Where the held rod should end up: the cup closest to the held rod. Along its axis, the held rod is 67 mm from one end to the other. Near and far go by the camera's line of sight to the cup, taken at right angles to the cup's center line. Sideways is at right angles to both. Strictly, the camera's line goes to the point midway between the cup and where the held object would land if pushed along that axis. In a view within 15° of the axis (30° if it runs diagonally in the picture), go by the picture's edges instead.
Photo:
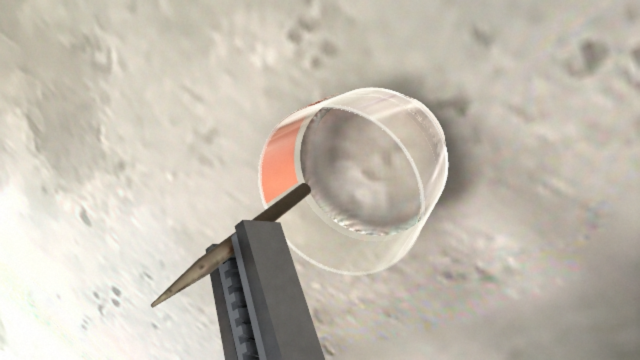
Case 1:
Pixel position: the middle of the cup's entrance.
(333, 195)

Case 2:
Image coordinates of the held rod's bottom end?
(305, 188)

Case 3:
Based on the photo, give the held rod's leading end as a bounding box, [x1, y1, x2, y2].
[299, 182, 311, 194]

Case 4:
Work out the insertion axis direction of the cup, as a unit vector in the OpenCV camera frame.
[0.45, -0.34, 0.83]

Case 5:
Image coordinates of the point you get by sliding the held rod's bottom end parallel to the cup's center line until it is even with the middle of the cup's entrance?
(307, 187)

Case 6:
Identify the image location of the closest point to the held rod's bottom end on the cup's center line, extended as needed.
(331, 196)

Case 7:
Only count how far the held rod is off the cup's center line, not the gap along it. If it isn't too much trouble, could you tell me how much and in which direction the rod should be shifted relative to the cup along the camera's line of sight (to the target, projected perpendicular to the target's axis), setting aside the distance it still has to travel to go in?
6.2 mm toward the camera

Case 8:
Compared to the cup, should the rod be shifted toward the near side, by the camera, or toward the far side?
Toward the near side, 6.2 mm.
